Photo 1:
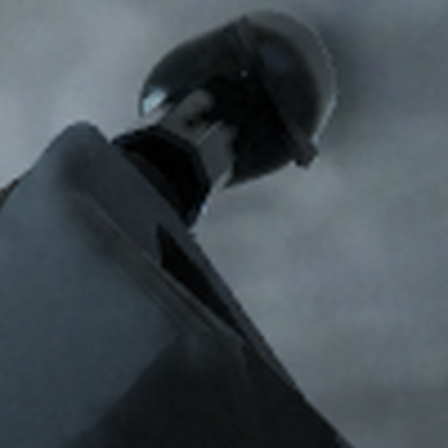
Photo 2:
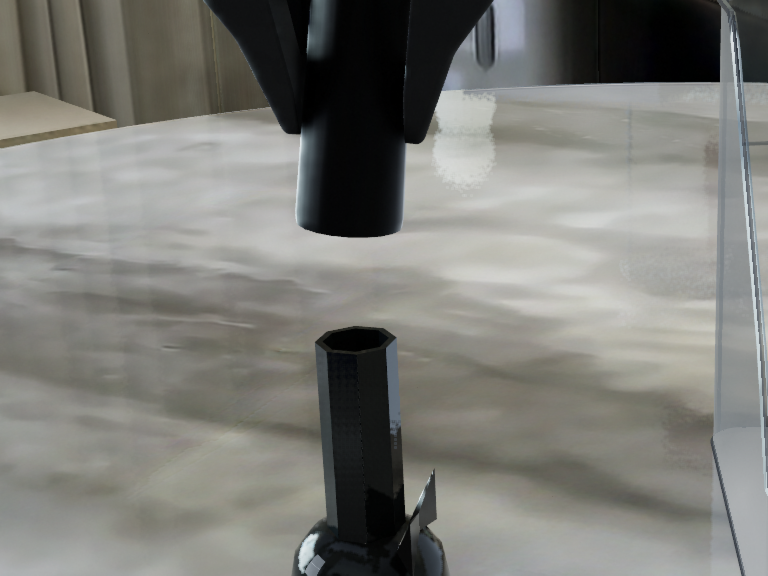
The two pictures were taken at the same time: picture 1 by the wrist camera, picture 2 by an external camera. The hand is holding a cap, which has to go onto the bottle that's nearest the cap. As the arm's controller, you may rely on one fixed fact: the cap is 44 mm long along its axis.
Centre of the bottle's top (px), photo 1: [153, 182]
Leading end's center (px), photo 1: [99, 231]
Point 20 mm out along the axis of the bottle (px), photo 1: [109, 224]
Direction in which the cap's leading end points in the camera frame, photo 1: [0.24, -0.21, 0.95]
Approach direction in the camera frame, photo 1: [0.32, -0.29, 0.90]
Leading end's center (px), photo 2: [349, 223]
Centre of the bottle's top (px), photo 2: [355, 339]
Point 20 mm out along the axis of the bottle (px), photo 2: [349, 241]
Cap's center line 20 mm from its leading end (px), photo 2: [354, 120]
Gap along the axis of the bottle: 23.6 mm
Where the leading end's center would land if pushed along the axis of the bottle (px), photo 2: [356, 339]
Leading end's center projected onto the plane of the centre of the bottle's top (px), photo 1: [152, 180]
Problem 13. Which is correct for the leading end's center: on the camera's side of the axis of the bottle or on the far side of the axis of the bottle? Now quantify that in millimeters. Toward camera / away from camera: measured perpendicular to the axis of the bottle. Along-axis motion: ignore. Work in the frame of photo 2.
0.2 mm to the far side
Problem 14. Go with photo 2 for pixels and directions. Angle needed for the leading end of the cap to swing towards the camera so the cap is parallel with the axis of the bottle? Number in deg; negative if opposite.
-1
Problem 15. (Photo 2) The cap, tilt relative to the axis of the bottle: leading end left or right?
Left
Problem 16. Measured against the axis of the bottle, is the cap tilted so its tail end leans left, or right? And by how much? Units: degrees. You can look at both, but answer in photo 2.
6° right
